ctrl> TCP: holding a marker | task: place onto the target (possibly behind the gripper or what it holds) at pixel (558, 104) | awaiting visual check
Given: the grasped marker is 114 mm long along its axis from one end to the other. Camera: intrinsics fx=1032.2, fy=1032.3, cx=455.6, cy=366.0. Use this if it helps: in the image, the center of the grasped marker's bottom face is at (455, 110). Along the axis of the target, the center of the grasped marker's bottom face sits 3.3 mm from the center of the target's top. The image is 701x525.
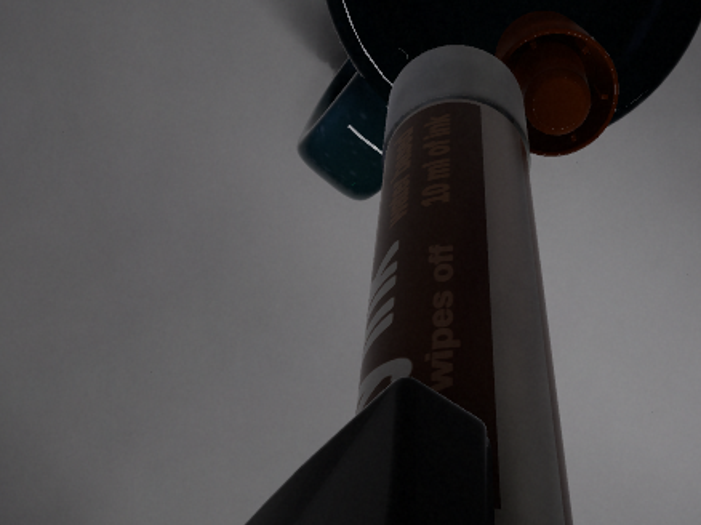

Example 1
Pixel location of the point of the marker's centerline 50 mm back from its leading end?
(457, 330)

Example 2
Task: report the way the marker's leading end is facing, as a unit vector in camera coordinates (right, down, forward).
[0.00, -0.61, 0.79]

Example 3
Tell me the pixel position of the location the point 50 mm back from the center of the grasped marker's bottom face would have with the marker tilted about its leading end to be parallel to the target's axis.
(456, 254)

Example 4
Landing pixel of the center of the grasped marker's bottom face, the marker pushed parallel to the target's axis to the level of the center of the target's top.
(455, 103)

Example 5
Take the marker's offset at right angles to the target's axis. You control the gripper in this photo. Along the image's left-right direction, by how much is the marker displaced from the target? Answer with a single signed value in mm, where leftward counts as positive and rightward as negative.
+13.8 mm

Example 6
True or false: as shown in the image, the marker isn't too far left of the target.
False

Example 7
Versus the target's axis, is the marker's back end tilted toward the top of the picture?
No

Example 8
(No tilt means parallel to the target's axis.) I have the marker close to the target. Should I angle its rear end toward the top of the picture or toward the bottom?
Top
